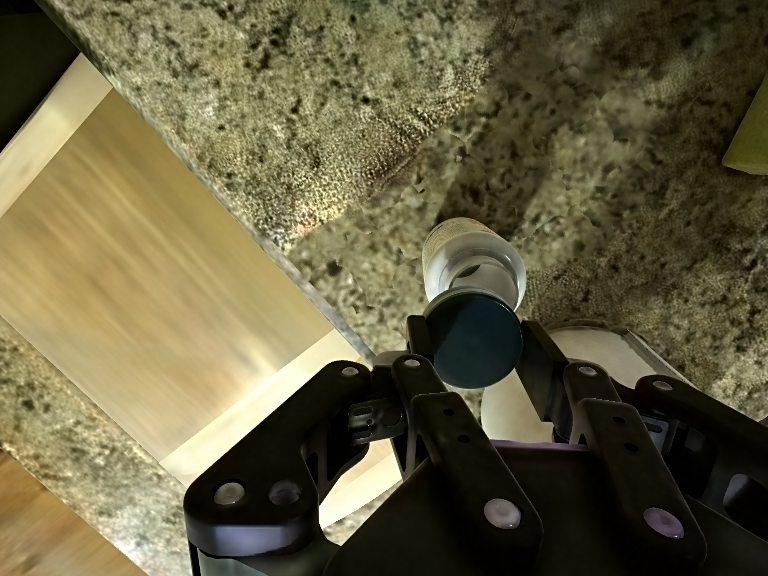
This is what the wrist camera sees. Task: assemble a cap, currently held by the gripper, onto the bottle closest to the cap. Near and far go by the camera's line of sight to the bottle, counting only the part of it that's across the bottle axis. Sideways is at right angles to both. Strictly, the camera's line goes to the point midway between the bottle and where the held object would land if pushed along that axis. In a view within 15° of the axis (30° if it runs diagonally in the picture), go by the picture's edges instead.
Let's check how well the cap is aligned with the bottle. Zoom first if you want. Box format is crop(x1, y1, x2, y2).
crop(350, 190, 570, 410)
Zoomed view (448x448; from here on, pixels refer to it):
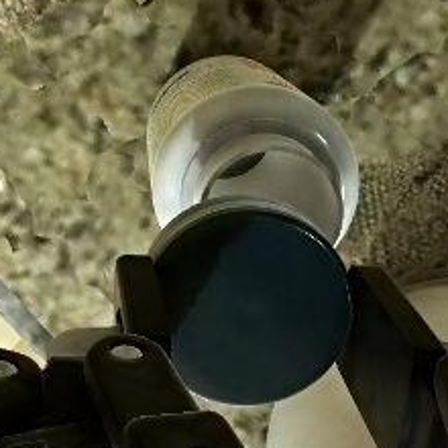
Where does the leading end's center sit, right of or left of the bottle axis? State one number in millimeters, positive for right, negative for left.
-12
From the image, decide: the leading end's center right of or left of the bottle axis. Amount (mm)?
Left, 12 mm
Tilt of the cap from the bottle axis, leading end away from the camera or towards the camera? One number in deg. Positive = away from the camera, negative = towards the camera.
-1
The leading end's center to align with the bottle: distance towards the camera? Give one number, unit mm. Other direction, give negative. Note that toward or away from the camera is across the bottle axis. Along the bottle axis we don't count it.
5
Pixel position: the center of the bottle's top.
[270, 215]
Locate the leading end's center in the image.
[237, 288]
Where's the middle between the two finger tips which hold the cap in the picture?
[240, 303]
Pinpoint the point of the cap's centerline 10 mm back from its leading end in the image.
[245, 307]
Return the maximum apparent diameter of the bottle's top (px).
147 px
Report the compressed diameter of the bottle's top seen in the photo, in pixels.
136 px
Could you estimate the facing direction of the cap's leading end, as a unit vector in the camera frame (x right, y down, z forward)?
[0.05, -0.27, 0.96]
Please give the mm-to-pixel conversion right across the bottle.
4.6
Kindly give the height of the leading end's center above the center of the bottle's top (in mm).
18 mm
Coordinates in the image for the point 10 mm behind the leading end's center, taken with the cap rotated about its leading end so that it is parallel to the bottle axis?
[244, 307]
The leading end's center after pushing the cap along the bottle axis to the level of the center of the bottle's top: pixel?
[228, 258]
